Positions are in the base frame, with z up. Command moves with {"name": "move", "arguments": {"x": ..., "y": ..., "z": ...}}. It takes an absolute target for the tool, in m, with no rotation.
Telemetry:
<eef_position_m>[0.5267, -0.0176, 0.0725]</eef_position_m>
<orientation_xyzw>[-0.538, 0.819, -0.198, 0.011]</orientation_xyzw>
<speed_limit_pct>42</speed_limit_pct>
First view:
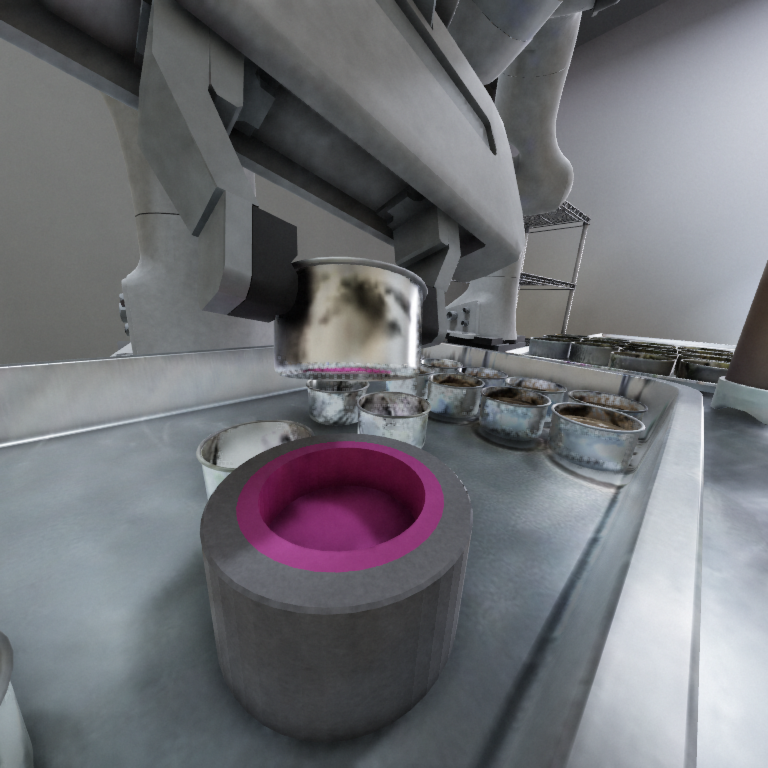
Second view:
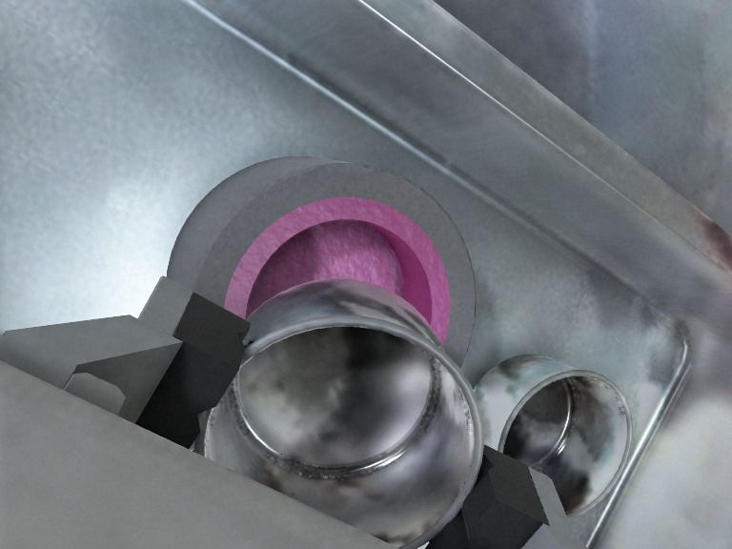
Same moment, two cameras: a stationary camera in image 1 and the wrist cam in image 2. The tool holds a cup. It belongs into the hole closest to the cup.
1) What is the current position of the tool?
[0.5267, -0.0176, 0.0725]
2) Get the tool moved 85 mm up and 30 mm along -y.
{"name": "move", "arguments": {"x": 0.5267, "y": -0.0476, "z": 0.1575}}
